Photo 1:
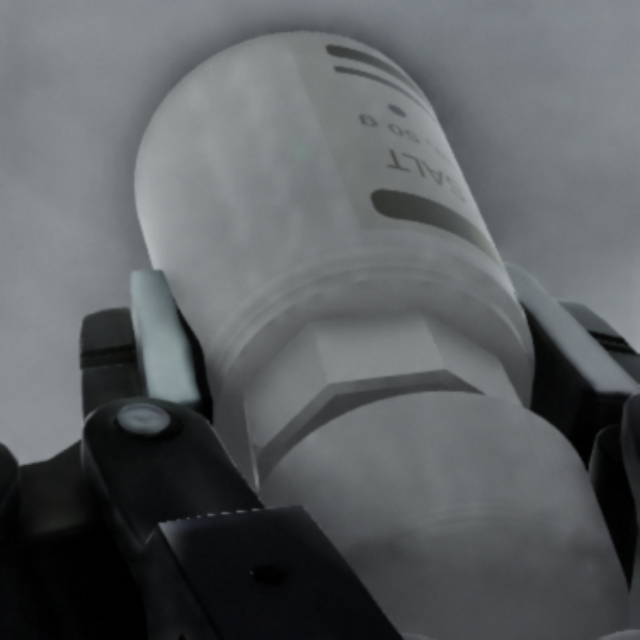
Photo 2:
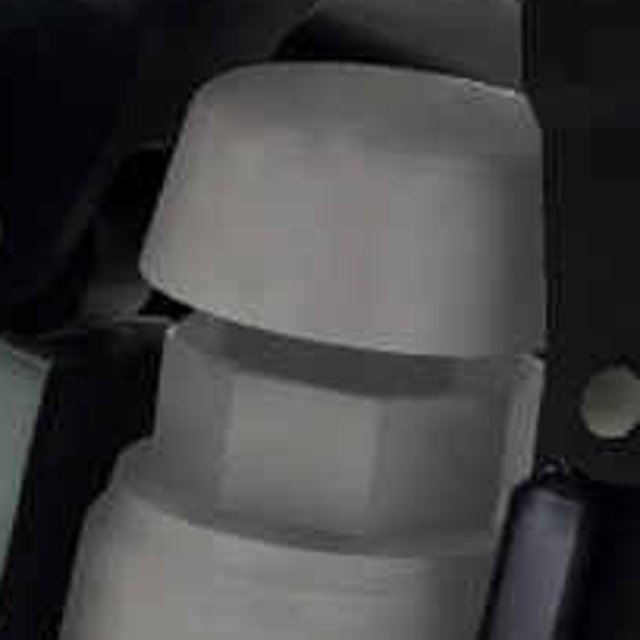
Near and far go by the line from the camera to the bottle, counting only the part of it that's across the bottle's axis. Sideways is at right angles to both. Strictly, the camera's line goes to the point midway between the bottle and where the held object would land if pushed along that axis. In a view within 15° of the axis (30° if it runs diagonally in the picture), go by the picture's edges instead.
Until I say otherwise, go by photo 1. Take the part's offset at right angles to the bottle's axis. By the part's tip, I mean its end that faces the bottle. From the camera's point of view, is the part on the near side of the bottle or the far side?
The far side.

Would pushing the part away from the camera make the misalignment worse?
Yes

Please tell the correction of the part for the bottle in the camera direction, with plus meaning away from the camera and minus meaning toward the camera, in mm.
-2.4 mm

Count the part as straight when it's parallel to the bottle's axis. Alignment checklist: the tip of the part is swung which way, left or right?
left

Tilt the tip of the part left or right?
Right
